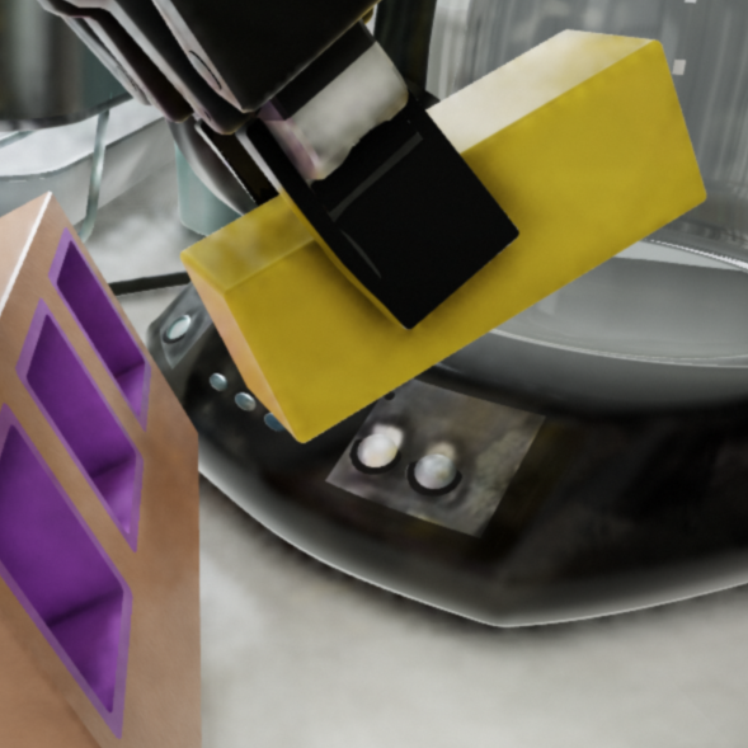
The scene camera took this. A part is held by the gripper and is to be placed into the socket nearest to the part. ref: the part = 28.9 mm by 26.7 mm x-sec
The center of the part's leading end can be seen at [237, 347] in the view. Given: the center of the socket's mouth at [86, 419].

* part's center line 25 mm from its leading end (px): [368, 269]
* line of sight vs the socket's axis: 73.7 degrees
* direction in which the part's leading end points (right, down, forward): [-0.86, 0.51, -0.11]
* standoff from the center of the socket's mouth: 27 mm
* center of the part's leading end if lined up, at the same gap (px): [232, 345]
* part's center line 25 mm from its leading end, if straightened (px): [377, 276]
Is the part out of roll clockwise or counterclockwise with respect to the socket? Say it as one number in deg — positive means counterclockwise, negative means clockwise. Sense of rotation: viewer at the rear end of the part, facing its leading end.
4.3
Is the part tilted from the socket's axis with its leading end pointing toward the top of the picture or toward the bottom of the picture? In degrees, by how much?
3.8 degrees down
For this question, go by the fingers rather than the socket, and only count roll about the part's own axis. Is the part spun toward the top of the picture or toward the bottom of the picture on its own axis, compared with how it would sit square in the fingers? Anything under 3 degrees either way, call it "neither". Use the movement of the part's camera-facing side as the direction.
down
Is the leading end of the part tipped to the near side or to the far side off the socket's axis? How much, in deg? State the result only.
15.2 degrees to the near side
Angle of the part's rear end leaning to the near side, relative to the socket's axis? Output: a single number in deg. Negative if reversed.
-15.2
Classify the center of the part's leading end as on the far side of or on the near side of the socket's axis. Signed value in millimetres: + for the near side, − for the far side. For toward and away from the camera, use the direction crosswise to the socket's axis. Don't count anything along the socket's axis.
-3
